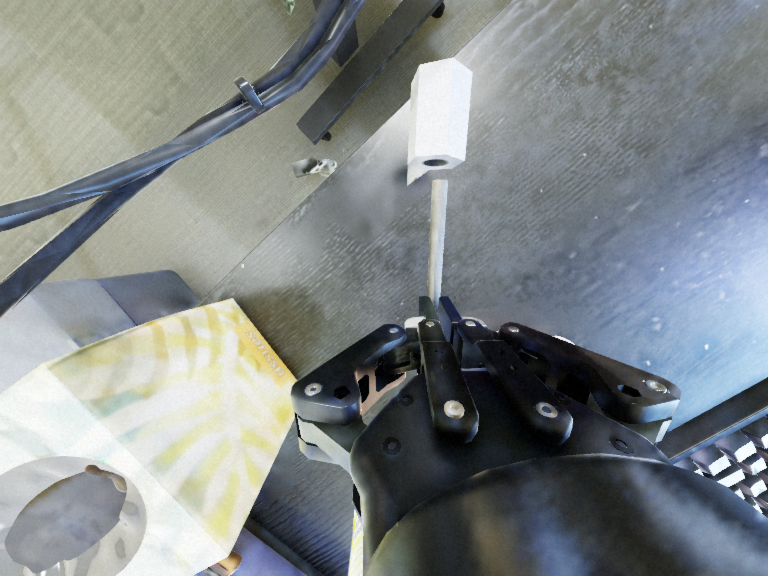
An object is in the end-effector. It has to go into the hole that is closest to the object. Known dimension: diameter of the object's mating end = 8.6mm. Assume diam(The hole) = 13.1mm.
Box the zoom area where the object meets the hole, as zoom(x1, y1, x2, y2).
zoom(410, 150, 510, 250)
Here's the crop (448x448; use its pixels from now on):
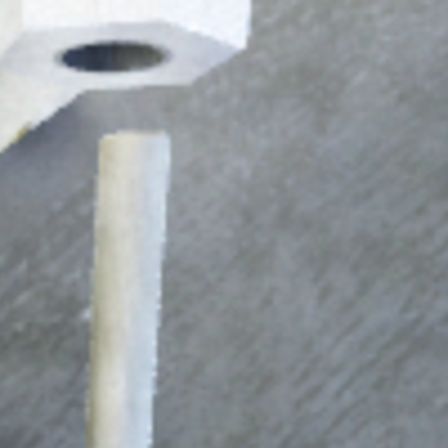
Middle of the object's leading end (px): (134, 134)
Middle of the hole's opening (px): (112, 58)
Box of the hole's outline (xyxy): [60, 42, 164, 72]
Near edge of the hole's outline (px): (112, 42)
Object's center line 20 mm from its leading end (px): (125, 299)
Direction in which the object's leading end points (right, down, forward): [-0.01, -0.94, -0.35]
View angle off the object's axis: 87.4°
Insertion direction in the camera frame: [0.03, -0.98, -0.19]
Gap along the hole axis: 10 mm
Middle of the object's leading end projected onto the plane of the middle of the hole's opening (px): (141, 46)
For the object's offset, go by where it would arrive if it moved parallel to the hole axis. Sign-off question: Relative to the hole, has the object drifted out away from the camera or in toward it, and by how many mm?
In toward the camera, 5 mm
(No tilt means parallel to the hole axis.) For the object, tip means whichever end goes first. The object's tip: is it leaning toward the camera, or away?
toward
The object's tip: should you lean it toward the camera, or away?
away
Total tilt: 9.5°
